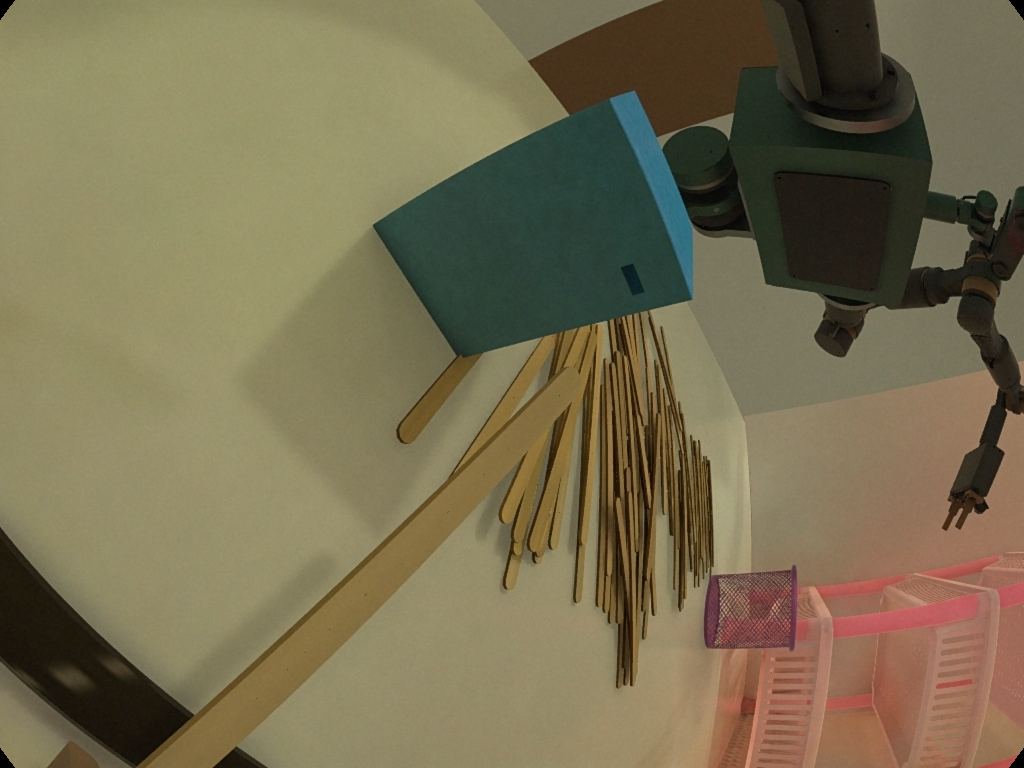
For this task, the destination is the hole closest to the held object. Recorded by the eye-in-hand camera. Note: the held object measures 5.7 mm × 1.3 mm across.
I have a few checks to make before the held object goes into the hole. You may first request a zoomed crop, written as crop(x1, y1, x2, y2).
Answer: crop(440, 200, 740, 500)
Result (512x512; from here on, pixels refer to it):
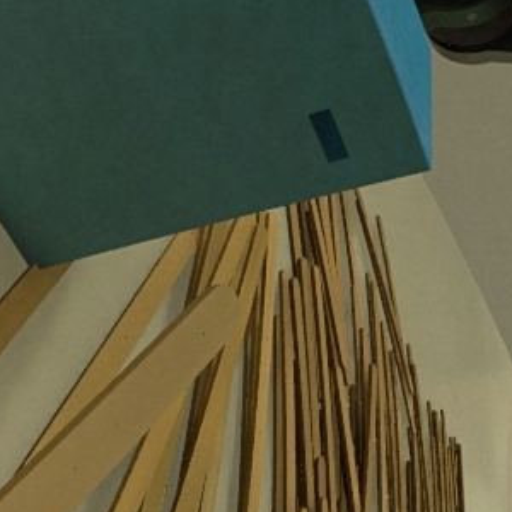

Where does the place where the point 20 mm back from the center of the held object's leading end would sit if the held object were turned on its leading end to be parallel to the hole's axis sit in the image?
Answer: [177, 435]

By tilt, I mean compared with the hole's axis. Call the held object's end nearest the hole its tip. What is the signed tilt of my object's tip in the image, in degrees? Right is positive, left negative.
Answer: 14°

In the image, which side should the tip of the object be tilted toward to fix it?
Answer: Left

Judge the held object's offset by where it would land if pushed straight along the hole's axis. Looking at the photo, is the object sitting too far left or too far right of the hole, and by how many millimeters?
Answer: Too far left, 4.8 mm

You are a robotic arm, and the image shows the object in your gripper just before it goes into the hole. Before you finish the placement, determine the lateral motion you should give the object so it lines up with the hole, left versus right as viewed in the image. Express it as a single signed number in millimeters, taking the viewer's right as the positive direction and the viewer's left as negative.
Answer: +4.8 mm

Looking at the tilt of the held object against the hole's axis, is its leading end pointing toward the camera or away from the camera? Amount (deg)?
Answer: Away, 3°

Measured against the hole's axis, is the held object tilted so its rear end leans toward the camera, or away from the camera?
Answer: Toward

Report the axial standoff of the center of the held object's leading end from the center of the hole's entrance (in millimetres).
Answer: 27.7 mm

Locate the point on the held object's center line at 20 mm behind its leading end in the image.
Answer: [130, 405]

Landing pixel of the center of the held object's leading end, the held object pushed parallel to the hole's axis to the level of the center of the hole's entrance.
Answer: [279, 173]

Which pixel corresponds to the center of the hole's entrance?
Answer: [329, 136]

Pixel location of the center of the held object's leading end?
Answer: [232, 298]

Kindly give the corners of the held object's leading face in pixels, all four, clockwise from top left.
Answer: [220, 278], [230, 277], [244, 317], [234, 317]

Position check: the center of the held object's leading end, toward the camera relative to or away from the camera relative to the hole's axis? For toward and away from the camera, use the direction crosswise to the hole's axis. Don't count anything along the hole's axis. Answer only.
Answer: Away

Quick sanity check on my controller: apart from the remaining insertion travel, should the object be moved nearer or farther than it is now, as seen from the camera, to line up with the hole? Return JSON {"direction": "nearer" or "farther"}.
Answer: {"direction": "nearer"}

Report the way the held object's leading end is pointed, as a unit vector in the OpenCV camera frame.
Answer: [0.56, -0.50, 0.66]

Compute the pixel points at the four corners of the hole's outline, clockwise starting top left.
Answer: [307, 114], [329, 108], [349, 157], [328, 163]

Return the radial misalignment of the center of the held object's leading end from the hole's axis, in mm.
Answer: 9.3 mm
